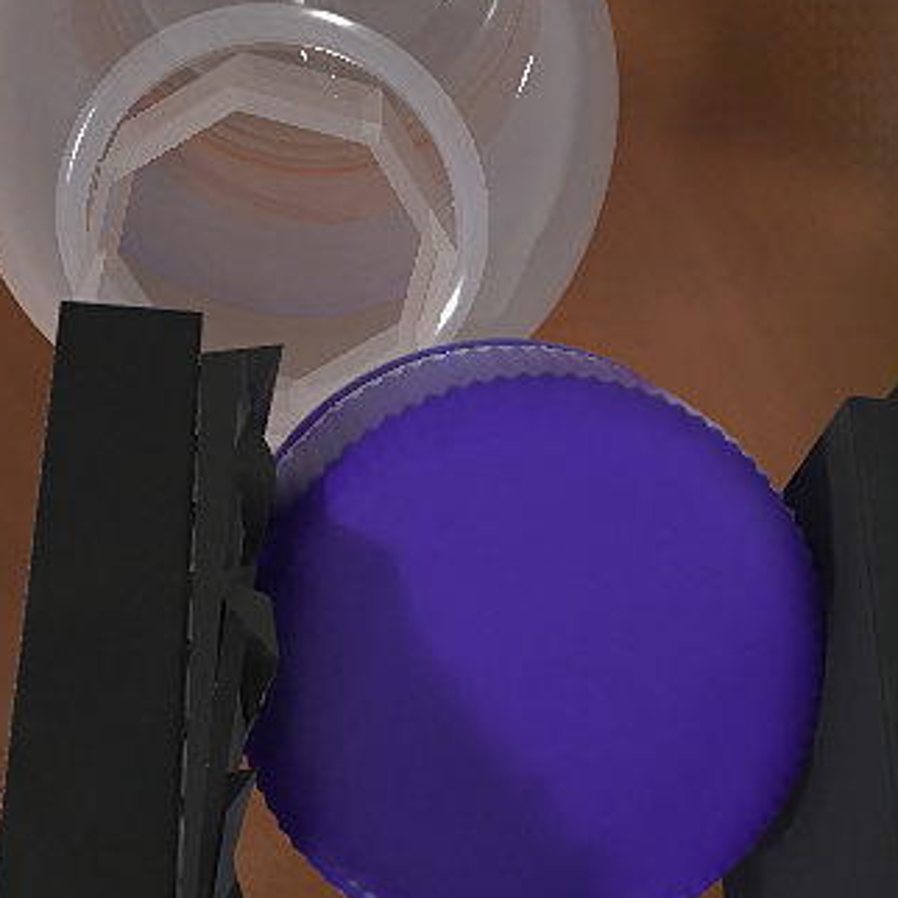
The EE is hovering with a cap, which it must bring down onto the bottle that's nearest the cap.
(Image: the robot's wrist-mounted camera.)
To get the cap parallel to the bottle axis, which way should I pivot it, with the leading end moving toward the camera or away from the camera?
toward
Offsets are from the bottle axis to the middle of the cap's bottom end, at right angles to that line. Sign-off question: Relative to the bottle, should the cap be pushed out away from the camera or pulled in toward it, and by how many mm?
In toward the camera, 12 mm
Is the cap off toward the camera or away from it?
away
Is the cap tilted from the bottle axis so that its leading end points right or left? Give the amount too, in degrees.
left, 6 degrees
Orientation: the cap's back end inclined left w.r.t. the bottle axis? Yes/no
no
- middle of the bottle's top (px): (264, 280)
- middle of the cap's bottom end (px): (489, 599)
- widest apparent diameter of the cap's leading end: 530 px
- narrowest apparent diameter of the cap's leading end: 504 px
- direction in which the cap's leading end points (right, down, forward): [-0.18, -0.21, 0.96]
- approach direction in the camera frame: [-0.07, -0.38, 0.92]
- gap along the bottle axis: 24 mm
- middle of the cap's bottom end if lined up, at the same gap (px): (246, 401)
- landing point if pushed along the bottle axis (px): (467, 452)
